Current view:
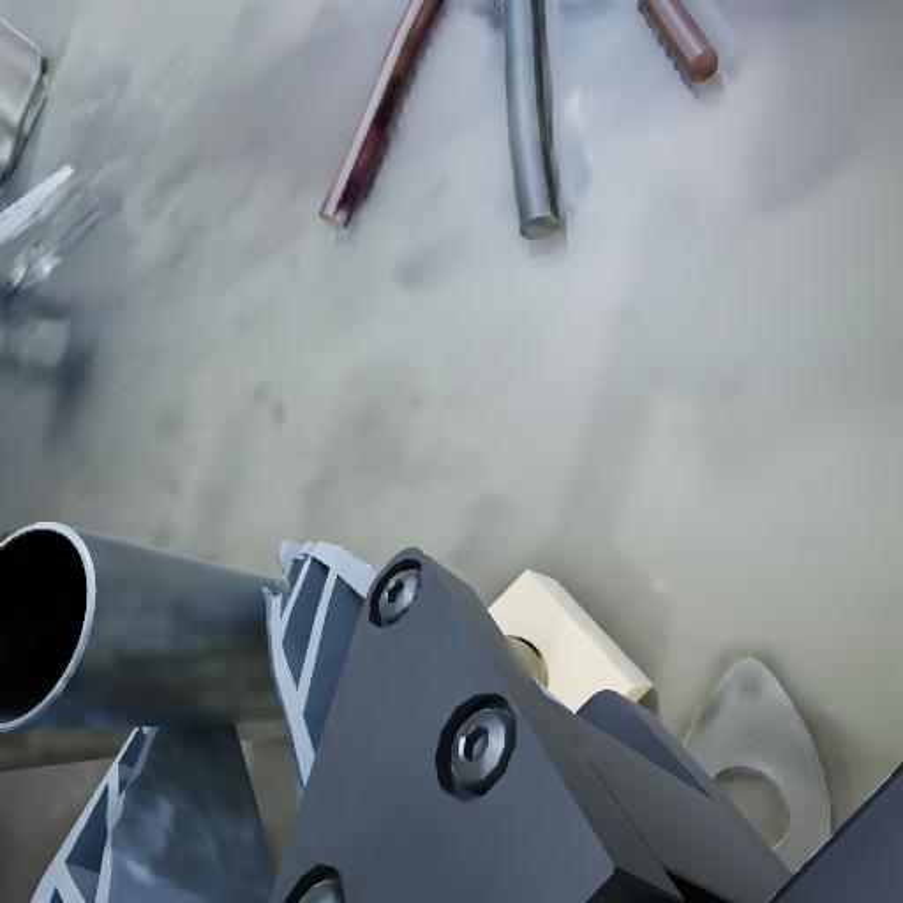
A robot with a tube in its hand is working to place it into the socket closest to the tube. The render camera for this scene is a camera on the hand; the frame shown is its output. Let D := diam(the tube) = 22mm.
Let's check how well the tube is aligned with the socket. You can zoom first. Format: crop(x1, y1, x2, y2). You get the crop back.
crop(400, 580, 580, 760)
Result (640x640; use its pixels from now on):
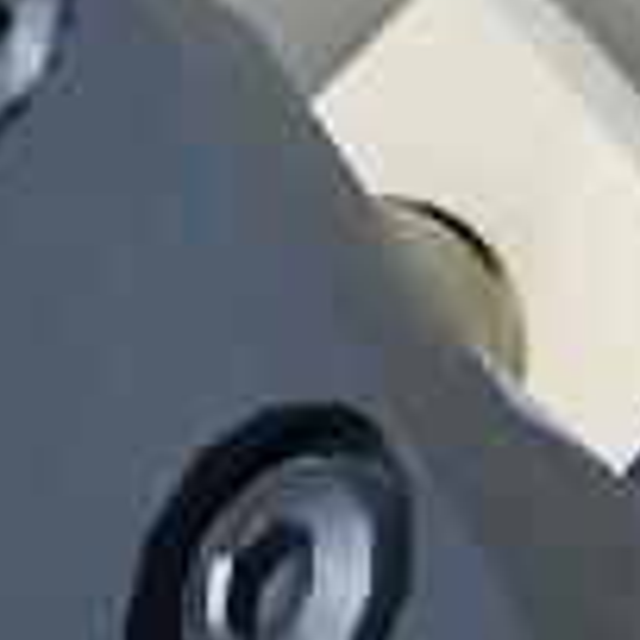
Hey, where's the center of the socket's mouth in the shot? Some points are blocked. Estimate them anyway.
(389, 343)
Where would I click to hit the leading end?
(381, 339)
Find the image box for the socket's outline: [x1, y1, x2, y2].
[257, 195, 527, 497]
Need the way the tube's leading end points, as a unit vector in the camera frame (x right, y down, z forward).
[0.40, 0.32, 0.86]
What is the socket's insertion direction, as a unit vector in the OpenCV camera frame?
[0.43, 0.27, 0.86]
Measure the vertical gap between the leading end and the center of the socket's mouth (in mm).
2.7 mm
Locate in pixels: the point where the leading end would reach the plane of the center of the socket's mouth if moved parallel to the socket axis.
(393, 339)
